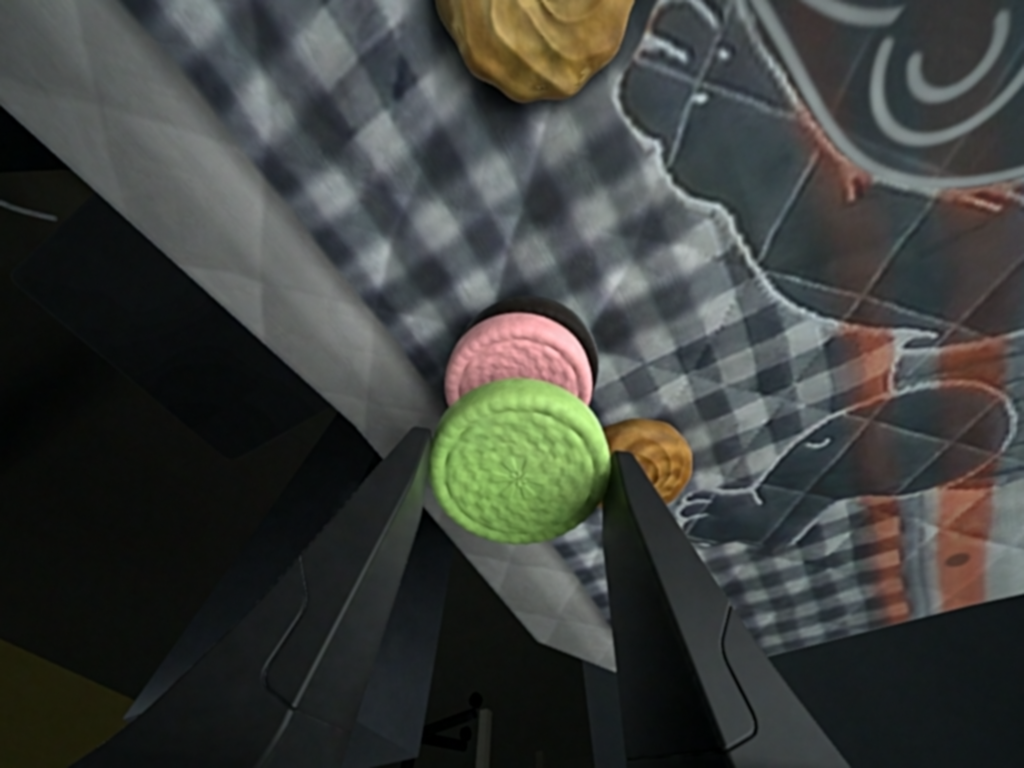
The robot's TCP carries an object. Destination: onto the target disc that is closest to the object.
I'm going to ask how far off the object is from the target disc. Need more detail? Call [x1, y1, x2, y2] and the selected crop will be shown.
[380, 290, 670, 580]
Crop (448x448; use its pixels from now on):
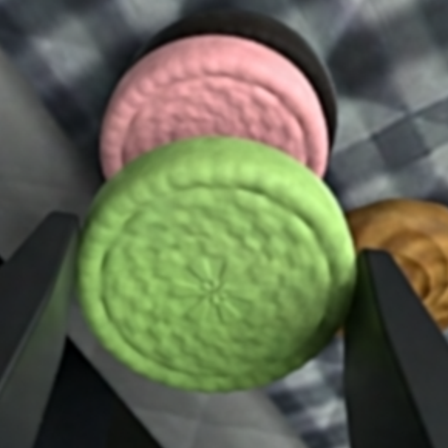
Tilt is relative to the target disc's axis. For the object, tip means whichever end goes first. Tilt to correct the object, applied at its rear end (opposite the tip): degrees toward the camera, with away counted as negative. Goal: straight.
-6°
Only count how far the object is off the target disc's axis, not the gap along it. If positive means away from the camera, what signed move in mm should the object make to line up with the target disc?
-8.2 mm
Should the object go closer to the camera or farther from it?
Closer
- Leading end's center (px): (214, 252)
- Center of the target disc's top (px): (212, 163)
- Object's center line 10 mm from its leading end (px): (213, 291)
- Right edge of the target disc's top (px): (326, 165)
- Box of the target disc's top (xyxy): [101, 59, 325, 250]
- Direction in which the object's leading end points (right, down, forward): [0.02, -0.40, 0.91]
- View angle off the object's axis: 34°
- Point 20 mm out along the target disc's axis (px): (211, 238)
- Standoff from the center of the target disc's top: 13.4 mm
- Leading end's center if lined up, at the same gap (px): (212, 210)
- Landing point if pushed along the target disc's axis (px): (214, 203)
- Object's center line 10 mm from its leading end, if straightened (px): (213, 297)
